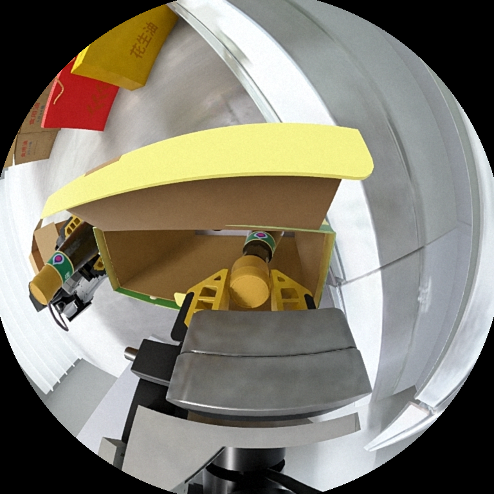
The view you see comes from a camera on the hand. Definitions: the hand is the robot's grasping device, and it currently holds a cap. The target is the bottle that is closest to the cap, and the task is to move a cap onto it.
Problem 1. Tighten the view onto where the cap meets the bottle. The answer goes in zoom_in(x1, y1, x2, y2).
zoom_in(190, 210, 290, 310)
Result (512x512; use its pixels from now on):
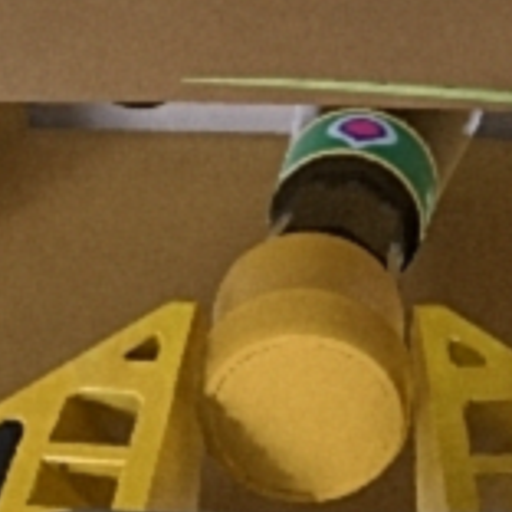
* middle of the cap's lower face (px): (308, 319)
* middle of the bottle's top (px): (321, 289)
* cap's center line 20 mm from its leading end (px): (304, 375)
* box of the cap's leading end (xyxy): [214, 231, 402, 398]
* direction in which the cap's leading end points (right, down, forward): [0.05, -0.32, 0.95]
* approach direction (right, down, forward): [0.20, -0.36, 0.91]
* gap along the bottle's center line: 13 mm
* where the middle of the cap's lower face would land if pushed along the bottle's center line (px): (320, 287)
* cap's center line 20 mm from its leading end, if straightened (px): (285, 379)

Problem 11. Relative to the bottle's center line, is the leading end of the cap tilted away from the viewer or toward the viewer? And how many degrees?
5 degrees away

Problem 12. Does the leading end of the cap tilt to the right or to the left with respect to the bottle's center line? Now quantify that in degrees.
7 degrees left

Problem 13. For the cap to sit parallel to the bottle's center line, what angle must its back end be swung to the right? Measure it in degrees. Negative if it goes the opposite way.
-7
